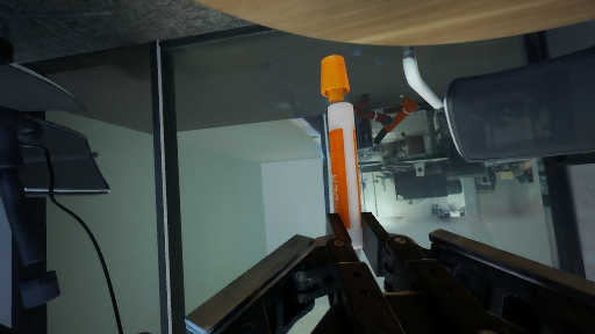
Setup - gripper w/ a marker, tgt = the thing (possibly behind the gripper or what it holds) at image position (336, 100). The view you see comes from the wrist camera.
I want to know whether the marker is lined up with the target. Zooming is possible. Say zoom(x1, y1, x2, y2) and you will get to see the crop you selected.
zoom(280, 70, 400, 190)
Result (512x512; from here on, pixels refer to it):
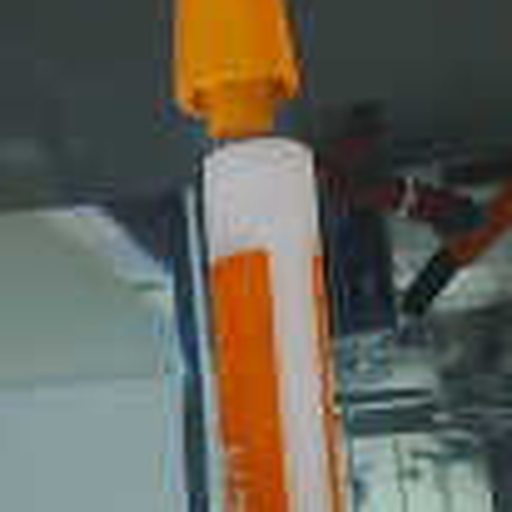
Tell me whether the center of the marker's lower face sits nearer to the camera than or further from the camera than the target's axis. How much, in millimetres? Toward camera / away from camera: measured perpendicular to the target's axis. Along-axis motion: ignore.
Unclear from this view: probably between 5.0 mm nearer and 6.0 mm further. A closer look or another angle would help.
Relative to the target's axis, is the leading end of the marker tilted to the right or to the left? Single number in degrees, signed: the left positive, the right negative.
-1
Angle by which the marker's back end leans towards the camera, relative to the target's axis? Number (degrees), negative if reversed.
5
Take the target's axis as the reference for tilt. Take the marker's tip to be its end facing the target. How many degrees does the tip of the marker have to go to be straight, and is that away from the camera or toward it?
5°, toward the camera
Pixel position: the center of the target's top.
(240, 131)
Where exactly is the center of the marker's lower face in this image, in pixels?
(256, 159)
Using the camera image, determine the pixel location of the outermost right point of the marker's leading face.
(311, 153)
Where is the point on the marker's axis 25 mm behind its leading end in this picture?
(268, 311)
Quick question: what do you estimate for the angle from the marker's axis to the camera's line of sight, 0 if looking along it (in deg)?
69 deg
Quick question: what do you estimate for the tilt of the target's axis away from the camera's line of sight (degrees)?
72 deg
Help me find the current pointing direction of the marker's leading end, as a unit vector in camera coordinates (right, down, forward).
[-0.05, -0.99, 0.16]
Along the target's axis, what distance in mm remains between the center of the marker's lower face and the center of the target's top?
5.0 mm
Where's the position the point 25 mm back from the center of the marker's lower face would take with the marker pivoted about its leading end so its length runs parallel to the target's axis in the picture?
(271, 313)
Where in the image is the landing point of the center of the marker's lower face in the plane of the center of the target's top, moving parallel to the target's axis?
(253, 129)
